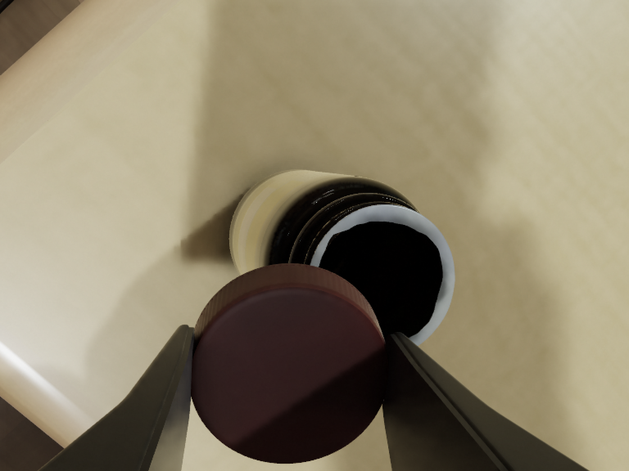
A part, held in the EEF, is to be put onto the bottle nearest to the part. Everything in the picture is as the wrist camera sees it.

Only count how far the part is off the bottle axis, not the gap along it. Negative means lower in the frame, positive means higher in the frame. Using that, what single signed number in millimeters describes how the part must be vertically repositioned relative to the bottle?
+13 mm
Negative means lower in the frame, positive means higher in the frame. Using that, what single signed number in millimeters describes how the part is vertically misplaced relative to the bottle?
-13 mm
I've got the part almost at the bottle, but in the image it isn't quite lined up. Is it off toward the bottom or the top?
bottom
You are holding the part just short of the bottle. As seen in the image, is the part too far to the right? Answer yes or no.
No
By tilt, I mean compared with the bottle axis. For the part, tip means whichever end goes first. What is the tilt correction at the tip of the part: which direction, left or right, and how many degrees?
Left, 9°
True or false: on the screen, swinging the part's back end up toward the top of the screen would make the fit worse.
False
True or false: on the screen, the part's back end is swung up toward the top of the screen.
False
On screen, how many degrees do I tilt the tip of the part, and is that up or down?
10°, down
